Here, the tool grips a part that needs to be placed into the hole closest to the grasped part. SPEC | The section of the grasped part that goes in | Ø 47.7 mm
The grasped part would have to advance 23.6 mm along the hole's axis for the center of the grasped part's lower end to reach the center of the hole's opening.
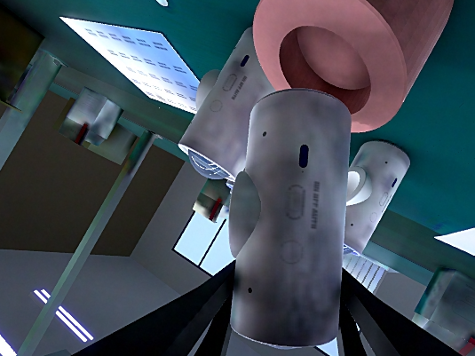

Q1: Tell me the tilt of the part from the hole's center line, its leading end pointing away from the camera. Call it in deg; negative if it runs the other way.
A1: 7
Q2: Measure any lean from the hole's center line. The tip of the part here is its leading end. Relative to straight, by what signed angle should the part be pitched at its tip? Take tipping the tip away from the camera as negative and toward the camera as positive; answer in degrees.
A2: +7°
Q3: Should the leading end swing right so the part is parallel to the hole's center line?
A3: Yes
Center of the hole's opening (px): (322, 79)
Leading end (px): (300, 121)
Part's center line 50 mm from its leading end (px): (291, 223)
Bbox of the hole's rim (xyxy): [279, 25, 370, 115]
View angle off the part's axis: 59°
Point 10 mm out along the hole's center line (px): (312, 96)
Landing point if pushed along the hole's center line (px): (323, 80)
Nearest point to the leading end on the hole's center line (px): (298, 120)
